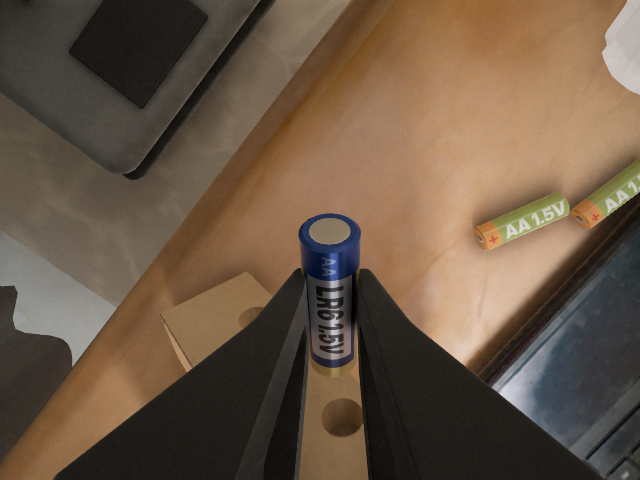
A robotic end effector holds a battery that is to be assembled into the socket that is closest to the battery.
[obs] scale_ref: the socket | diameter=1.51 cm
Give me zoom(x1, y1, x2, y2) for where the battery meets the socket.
zoom(220, 160, 540, 480)
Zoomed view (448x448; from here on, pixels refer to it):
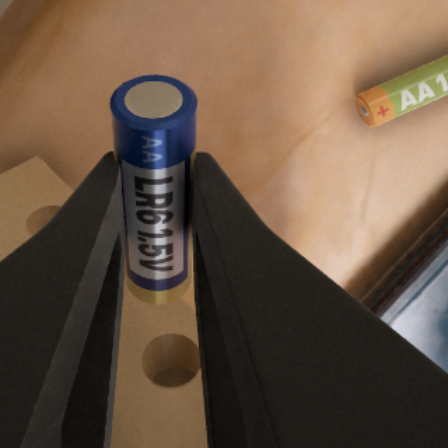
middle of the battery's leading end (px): (158, 278)
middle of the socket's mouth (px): (171, 359)
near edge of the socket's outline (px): (175, 387)
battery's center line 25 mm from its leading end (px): (156, 201)
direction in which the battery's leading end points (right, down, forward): [0.04, 0.76, 0.65]
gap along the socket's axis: 33.5 mm
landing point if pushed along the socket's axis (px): (172, 369)
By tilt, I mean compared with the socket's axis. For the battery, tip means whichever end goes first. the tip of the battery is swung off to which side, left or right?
left
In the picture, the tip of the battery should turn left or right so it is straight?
right
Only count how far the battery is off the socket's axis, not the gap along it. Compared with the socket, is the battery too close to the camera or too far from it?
Too close
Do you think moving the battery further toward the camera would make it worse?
Yes
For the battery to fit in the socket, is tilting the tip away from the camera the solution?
No
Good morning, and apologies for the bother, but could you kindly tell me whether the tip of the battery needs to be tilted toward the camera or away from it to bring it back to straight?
Toward
